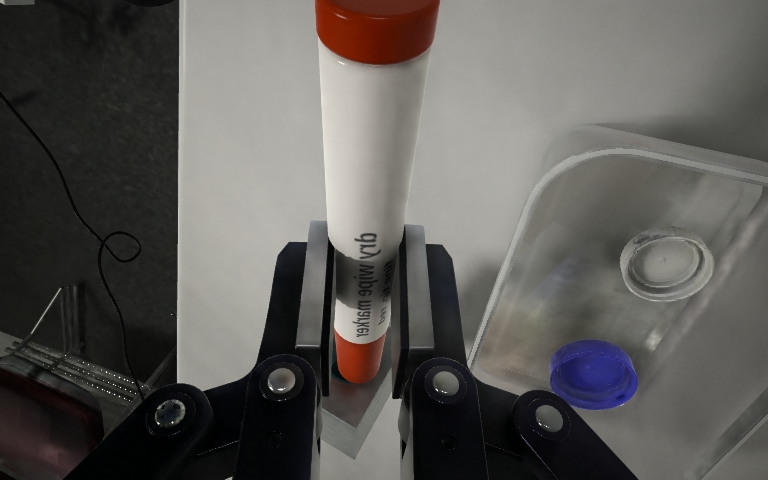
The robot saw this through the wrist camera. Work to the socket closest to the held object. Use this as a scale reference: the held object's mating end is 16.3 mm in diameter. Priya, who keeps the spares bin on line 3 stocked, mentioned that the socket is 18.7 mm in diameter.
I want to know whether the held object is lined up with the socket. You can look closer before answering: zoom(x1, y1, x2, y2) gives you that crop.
zoom(260, 250, 430, 420)
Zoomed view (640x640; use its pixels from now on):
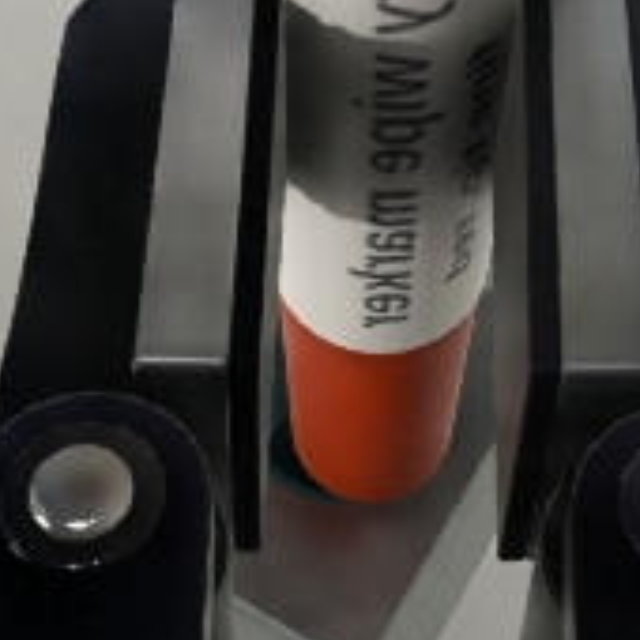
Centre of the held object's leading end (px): (371, 428)
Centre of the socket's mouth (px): (344, 401)
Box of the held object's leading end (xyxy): [292, 354, 450, 505]
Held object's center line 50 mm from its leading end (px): (385, 162)
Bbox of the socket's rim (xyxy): [250, 316, 437, 492]
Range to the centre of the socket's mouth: 18.2 cm
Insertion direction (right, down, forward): [-0.06, 0.61, 0.79]
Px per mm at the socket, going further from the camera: 9.5
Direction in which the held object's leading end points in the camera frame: [-0.06, 0.61, 0.79]
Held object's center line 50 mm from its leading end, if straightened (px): (385, 165)
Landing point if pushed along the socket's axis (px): (371, 434)
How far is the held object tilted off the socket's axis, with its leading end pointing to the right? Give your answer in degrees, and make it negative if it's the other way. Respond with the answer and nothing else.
0
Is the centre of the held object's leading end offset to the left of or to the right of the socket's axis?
Right
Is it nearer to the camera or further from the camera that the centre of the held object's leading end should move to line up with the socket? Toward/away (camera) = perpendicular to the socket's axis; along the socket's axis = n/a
Further
